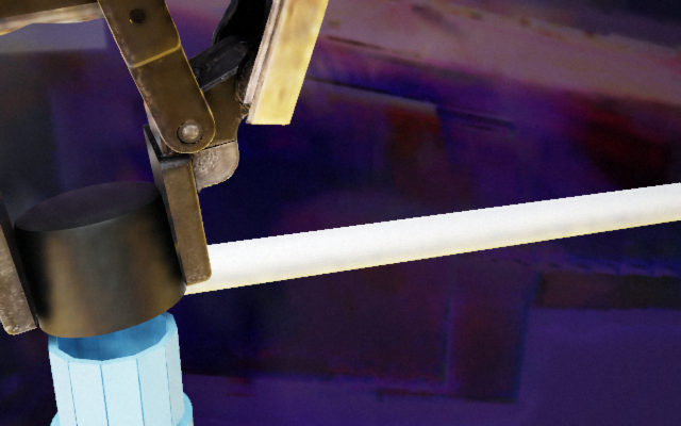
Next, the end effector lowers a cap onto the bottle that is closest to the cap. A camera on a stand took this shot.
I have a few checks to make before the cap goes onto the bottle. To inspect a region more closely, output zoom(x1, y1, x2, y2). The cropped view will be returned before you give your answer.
zoom(0, 150, 270, 420)
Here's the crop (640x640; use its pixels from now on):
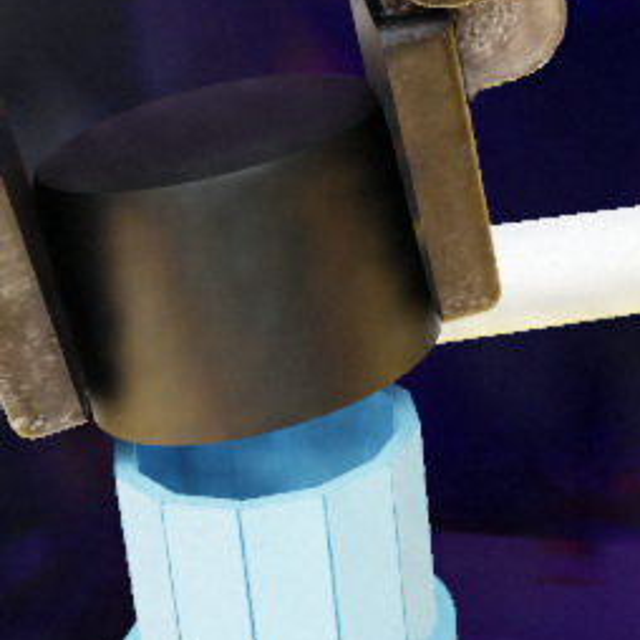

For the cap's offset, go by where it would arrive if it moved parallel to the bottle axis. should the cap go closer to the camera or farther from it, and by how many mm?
closer to the camera, 5.3 mm

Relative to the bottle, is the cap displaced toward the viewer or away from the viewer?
Away from the viewer

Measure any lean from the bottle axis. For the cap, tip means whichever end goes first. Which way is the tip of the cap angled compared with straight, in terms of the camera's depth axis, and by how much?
Toward the camera, 4°

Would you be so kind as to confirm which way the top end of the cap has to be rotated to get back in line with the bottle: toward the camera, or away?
Toward

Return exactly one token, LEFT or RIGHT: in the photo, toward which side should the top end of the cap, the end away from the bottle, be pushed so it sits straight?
RIGHT

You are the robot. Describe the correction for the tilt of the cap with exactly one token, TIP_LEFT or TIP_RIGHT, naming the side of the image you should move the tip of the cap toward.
TIP_LEFT

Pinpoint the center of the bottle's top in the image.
(267, 430)

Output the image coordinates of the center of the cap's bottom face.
(271, 361)

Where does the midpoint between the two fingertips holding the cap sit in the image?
(265, 329)
